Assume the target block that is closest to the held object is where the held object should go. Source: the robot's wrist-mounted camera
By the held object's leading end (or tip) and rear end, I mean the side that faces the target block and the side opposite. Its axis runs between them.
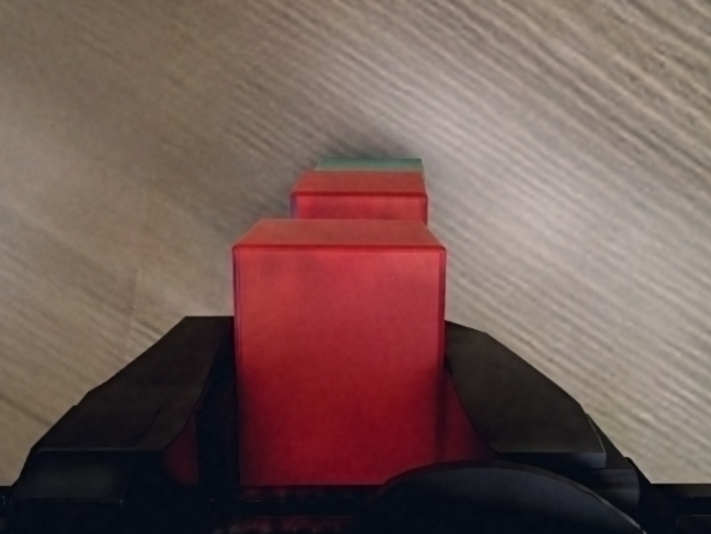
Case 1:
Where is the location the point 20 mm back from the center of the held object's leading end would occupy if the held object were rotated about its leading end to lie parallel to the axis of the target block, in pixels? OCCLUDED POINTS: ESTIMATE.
x=332, y=431

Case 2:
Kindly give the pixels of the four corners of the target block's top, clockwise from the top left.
x=287, y=193, x=428, y=193, x=422, y=436, x=296, y=433

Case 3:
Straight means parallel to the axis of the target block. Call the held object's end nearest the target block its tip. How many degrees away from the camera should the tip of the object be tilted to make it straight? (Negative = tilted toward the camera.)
-6°

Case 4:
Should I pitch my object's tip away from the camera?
No.

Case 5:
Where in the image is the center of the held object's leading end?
x=341, y=374

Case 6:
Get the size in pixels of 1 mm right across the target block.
4.3

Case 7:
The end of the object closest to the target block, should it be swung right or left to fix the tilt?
It should be swung right.

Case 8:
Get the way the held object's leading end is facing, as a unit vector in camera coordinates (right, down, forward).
[-0.01, -0.18, 0.98]

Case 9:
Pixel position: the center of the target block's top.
x=358, y=320

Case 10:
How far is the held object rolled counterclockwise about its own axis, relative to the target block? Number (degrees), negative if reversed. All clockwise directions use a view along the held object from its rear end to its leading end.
0

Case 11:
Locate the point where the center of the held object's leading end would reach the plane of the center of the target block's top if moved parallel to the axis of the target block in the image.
x=350, y=320

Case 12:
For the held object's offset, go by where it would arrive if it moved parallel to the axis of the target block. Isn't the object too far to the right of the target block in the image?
No

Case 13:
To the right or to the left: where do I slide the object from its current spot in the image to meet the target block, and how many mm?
To the right, 1.8 mm

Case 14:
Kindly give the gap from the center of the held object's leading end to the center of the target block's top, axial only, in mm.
27.6

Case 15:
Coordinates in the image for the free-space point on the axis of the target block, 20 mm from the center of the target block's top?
x=353, y=358

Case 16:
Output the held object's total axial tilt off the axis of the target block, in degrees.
7
